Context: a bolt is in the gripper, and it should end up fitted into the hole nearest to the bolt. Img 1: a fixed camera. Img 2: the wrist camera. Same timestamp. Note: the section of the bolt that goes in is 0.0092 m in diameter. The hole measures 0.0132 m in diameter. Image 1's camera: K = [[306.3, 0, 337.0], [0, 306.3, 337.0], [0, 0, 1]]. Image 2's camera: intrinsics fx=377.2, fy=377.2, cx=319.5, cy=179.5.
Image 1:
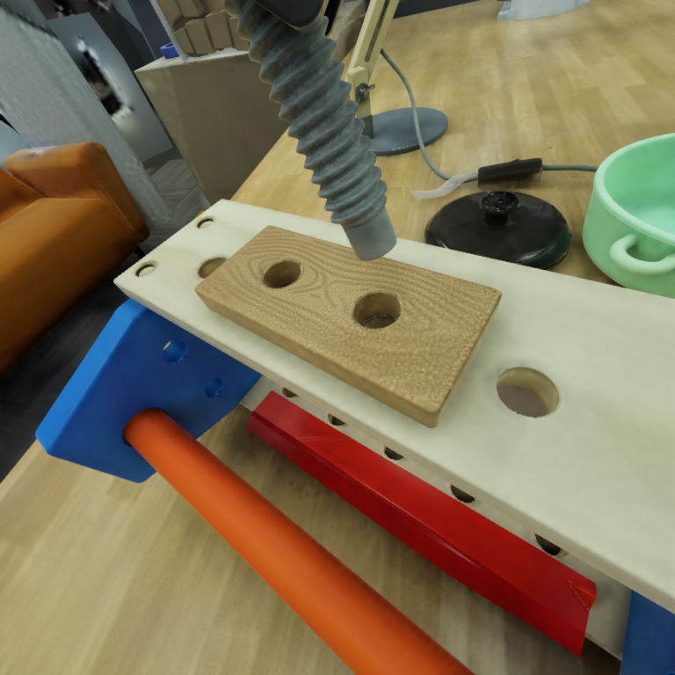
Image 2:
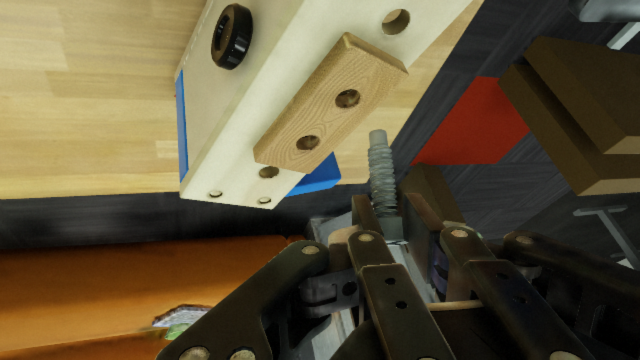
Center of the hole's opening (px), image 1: [376, 308]
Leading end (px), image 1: [377, 249]
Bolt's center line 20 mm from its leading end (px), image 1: [331, 141]
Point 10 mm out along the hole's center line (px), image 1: [373, 282]
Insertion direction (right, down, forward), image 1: [0.19, 0.60, 0.78]
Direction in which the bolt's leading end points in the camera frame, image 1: [0.44, 0.67, 0.60]
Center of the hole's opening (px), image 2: [347, 99]
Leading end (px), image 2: [377, 132]
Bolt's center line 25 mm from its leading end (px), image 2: [382, 183]
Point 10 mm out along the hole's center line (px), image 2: [353, 113]
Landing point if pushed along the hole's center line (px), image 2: [362, 95]
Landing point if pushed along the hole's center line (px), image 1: [385, 328]
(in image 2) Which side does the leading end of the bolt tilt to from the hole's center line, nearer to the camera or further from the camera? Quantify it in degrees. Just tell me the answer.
11° nearer
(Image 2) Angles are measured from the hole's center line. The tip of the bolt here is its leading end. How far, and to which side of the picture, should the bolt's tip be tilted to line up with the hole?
15° to the left
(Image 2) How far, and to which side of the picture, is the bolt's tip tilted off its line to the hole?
15° to the right
